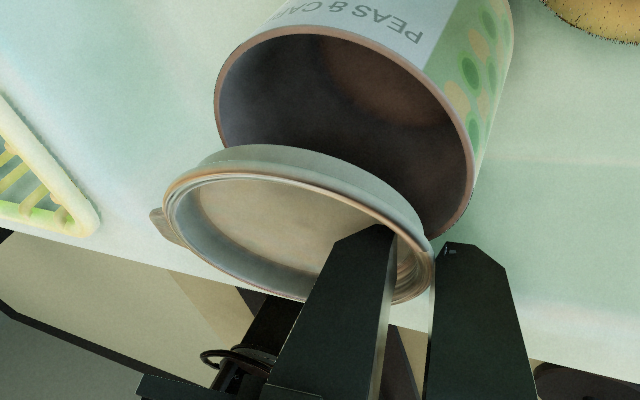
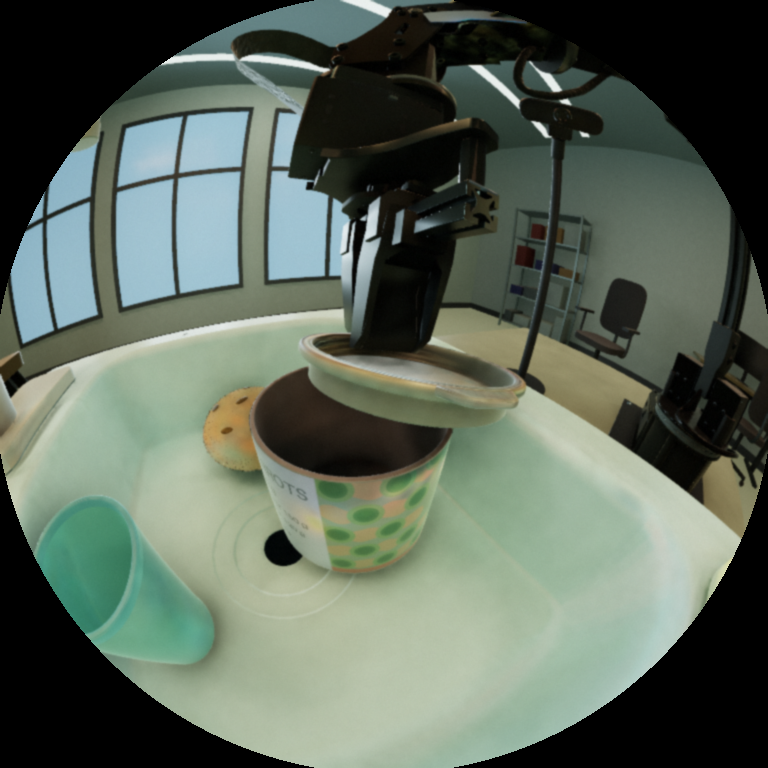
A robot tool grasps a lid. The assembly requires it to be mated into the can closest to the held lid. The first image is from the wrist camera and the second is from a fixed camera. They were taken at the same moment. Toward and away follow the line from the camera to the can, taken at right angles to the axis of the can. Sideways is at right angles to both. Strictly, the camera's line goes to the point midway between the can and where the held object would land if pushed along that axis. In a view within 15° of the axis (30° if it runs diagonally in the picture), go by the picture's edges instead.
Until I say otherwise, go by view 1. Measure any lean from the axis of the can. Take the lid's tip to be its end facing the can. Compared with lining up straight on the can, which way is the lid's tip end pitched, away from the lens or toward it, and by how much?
Toward the lens, 4.4°

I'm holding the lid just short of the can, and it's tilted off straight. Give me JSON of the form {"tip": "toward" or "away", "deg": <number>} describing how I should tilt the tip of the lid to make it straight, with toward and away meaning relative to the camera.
{"tip": "away", "deg": 4.4}

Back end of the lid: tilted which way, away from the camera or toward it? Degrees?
Away from the camera, 4.4°

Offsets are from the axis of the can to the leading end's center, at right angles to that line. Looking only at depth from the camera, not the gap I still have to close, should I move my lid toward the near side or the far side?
Toward the near side.

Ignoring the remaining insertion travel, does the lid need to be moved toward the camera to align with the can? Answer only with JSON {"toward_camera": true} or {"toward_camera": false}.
{"toward_camera": true}

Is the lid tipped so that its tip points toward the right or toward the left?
Its tip points toward the left.
